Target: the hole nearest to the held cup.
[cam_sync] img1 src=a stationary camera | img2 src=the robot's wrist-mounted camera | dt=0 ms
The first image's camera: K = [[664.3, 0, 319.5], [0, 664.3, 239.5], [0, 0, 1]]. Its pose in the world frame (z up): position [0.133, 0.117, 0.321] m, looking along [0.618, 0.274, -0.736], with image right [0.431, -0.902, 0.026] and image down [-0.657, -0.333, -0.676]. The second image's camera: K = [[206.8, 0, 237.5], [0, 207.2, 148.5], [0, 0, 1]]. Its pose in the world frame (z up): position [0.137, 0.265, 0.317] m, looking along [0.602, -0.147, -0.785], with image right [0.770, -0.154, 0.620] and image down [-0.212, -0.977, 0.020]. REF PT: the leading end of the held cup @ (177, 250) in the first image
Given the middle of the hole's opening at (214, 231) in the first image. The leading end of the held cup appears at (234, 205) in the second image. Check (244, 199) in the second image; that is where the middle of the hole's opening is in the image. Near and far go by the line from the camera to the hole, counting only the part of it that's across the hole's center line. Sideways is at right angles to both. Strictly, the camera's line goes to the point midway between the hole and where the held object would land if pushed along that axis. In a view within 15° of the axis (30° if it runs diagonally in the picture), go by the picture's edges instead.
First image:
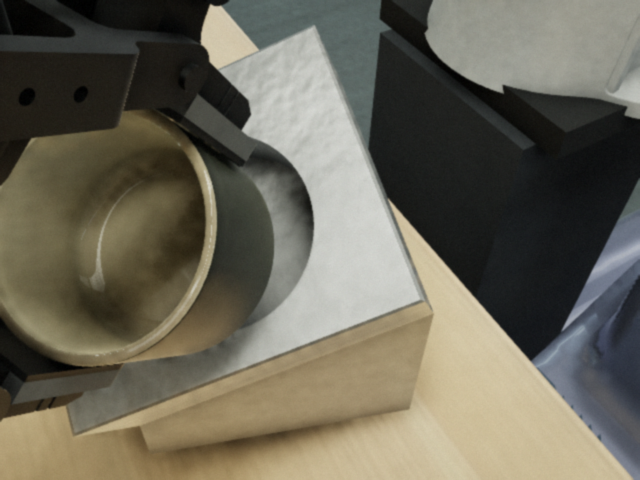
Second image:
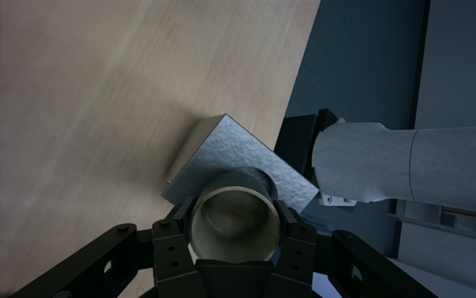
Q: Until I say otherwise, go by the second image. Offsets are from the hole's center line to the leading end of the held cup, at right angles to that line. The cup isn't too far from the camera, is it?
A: No, it isn't.
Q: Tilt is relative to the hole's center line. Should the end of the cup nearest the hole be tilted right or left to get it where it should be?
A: left
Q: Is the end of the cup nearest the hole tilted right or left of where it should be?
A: right
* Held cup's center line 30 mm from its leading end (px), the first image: (114, 234)
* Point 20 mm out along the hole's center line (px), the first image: (185, 215)
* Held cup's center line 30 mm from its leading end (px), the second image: (234, 224)
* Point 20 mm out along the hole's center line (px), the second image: (247, 209)
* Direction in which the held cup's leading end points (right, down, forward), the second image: [-0.01, -0.14, 0.99]
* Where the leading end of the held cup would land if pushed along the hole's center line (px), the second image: (233, 199)
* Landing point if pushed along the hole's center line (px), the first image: (196, 257)
